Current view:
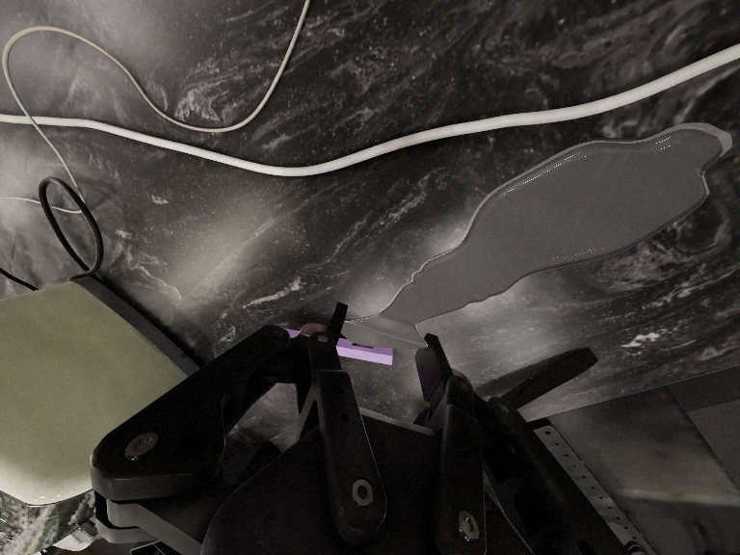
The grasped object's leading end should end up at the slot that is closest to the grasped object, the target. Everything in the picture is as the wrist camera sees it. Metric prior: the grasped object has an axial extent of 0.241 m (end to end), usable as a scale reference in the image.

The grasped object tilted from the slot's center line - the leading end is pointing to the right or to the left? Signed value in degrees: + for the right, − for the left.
-12

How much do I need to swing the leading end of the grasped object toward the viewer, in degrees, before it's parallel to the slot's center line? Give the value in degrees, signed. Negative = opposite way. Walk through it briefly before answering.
Leading end at x=357, y=343
50 mm back along its center line: x=367, y=336
If it were straight, that would be at x=352, y=322
The difference has a component of 16.2 px toward the viewer
At about 1.03 px/mm, that's 16.2 / 1.03 = 15.7 mm
Its rear end leans asin(15.7 / 50) = 18° that way, so its leading end points away from the viewer
Answer: 18
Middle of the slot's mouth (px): x=362, y=345
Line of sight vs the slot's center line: 22°
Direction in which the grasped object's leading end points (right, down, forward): [-0.22, 0.38, 0.90]

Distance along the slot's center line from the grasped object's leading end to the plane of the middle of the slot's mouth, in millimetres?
Unclear at this size: roughly 0 to 11 mm. A closer look would help.
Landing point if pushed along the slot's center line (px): x=358, y=344
